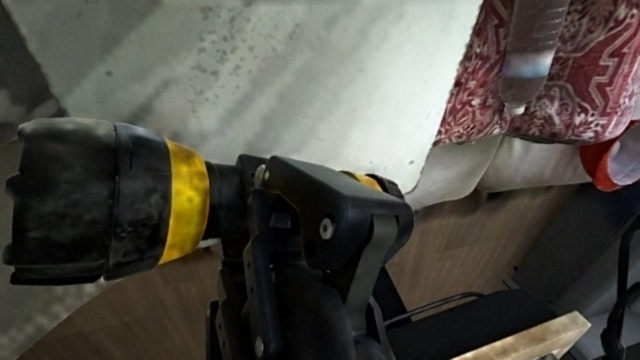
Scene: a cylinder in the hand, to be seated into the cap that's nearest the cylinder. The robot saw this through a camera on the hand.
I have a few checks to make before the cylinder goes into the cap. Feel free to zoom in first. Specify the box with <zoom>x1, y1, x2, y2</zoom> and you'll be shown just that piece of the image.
<zoom>140, 70, 430, 360</zoom>
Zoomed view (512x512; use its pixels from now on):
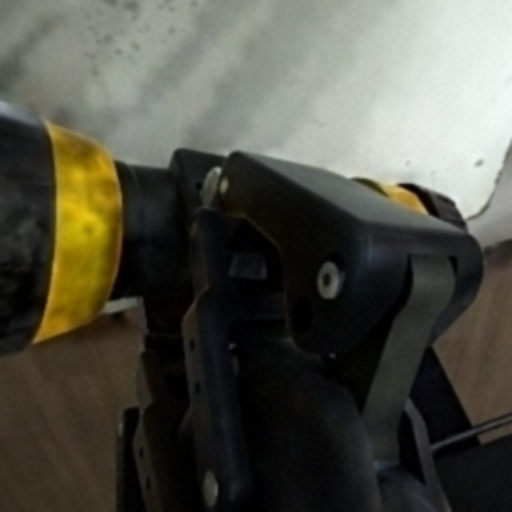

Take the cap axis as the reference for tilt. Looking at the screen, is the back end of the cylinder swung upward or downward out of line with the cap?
downward

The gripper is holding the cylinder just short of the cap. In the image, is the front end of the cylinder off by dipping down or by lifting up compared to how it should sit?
up

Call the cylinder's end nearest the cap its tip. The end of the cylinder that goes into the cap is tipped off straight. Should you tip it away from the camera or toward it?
toward

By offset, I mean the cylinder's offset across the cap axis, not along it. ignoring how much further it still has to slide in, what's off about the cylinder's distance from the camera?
it's too close
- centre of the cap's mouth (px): (399, 234)
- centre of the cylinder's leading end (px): (392, 233)
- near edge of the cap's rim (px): (438, 239)
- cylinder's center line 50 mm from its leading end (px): (313, 232)
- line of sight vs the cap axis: 42 degrees
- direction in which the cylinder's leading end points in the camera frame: [0.75, 0.06, 0.65]
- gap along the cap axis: 8.1 mm
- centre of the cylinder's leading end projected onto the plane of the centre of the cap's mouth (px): (403, 235)
